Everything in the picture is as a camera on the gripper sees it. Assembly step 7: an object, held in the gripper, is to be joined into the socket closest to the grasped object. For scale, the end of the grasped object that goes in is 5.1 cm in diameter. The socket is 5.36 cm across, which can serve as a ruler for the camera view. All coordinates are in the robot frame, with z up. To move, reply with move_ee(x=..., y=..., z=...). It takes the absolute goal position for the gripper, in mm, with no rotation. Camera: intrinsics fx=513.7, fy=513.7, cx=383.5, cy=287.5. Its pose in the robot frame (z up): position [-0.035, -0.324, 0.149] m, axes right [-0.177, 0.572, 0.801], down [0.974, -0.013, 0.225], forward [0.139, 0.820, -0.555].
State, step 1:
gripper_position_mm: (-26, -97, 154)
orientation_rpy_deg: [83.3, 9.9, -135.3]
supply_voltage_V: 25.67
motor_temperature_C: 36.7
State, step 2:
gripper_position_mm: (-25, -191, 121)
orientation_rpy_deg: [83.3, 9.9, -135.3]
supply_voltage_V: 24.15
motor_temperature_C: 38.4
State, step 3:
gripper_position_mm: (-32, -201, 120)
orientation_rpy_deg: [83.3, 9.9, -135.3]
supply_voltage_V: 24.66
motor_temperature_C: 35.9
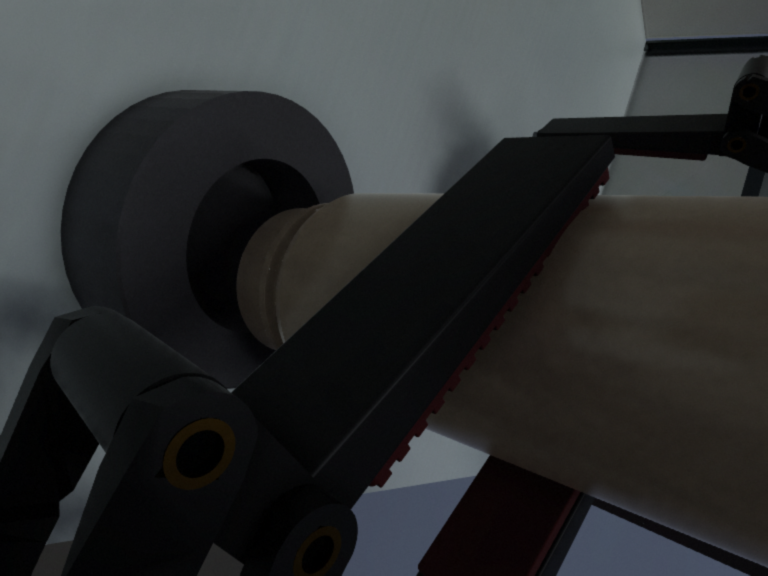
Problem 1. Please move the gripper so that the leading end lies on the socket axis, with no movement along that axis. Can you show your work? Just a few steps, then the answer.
Now at (-32, -201, 120)
Move by (-9, -13, 0)
x: -32 - 9 = -41
y: -201 - 13 = -214
z: 120 + 0 = 120
So: move_ee(x=-41, y=-214, z=120)
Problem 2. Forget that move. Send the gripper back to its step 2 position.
move_ee(x=-25, y=-191, z=121)
